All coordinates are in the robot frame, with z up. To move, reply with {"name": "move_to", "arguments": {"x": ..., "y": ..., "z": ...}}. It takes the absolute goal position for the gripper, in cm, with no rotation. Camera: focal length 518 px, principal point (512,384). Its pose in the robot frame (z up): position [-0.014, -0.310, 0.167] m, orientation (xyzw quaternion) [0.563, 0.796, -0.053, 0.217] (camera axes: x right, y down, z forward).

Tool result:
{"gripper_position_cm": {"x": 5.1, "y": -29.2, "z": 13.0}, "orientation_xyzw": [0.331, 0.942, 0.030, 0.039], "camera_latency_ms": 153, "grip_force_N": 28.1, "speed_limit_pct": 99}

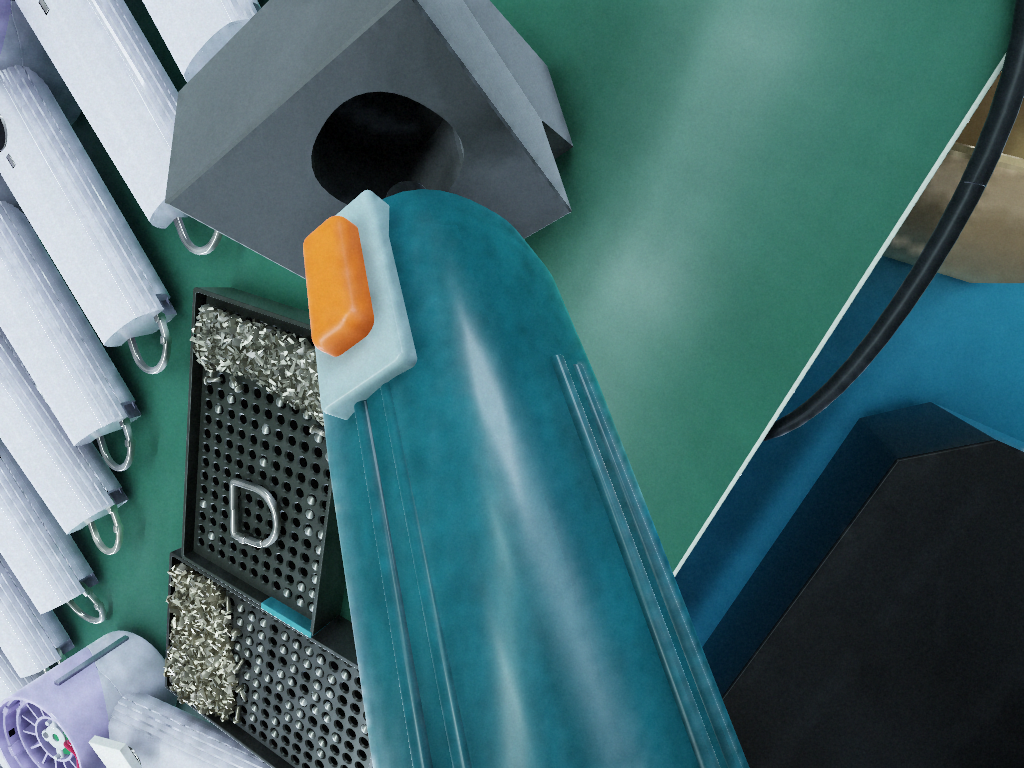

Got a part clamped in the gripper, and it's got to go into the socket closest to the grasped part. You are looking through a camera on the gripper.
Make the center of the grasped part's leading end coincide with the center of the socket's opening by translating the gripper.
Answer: {"name": "move_to", "arguments": {"x": 4.5, "y": -29.4, "z": 13.5}}
